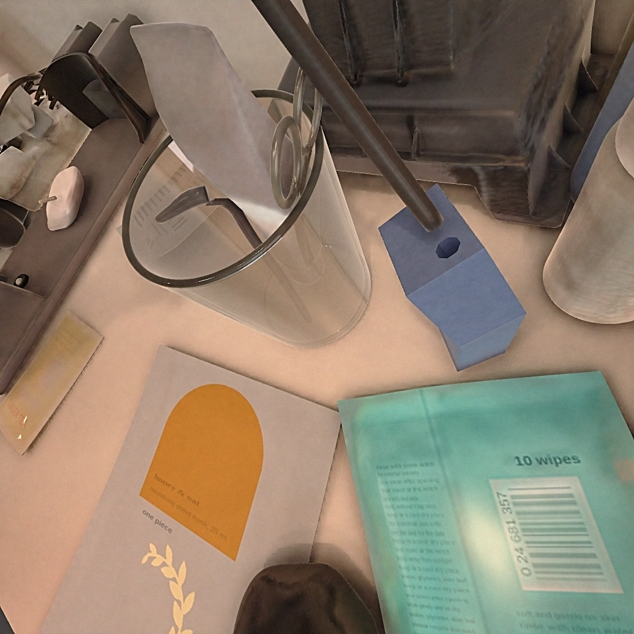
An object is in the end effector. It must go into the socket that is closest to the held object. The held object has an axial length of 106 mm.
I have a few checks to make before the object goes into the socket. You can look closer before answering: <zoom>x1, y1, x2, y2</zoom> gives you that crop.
<zoom>330, 150, 480, 300</zoom>
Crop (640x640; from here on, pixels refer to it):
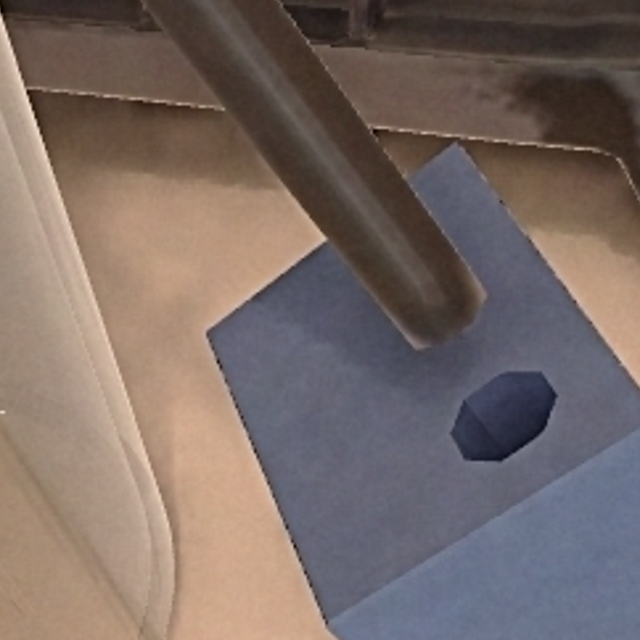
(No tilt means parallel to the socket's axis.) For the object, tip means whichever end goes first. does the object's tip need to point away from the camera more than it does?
yes
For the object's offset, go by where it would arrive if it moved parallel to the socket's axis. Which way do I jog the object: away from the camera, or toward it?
toward
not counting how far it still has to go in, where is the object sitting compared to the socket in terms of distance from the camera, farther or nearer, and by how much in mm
farther, 1.5 mm
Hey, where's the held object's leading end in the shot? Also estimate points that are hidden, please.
(447, 316)
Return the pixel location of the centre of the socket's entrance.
(502, 416)
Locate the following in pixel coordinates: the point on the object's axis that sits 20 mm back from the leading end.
(258, 49)
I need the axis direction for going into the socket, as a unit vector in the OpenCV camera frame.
[0.67, 0.44, 0.60]
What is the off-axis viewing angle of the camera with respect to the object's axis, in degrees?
60.8 degrees
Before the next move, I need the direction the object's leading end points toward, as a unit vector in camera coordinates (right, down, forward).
[0.67, 0.58, 0.46]
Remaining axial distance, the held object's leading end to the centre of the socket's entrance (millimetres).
8.2 mm
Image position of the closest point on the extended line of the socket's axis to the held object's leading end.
(443, 339)
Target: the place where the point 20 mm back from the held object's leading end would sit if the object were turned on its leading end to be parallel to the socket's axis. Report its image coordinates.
(271, 81)
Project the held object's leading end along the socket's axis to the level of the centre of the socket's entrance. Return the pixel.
(505, 394)
